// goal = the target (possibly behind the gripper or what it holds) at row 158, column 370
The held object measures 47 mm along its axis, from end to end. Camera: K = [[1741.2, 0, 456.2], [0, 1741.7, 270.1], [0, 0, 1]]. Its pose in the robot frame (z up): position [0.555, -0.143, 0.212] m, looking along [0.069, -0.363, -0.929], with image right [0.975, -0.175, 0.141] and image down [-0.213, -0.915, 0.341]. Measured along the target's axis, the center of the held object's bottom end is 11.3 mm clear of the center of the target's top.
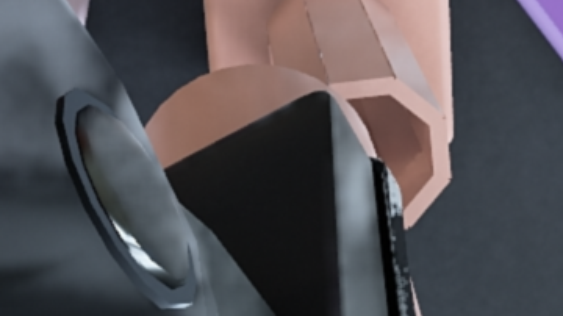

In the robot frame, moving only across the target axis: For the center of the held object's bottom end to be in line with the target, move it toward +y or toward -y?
-y
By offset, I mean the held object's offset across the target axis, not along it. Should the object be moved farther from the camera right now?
Yes
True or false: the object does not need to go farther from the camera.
False
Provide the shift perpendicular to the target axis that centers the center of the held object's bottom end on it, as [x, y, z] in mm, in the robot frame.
[9.0, -3.6, 0.0]
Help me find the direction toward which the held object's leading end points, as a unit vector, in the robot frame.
[0.00, 0.10, -0.99]
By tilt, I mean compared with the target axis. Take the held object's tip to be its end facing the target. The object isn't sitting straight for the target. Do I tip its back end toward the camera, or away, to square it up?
Toward
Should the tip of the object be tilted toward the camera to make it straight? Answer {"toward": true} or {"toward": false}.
{"toward": false}
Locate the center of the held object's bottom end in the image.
[255, 180]
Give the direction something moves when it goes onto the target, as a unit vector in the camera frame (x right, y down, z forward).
[-0.14, -0.34, 0.93]
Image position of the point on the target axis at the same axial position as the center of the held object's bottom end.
[384, 200]
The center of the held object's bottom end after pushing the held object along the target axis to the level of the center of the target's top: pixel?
[251, 138]
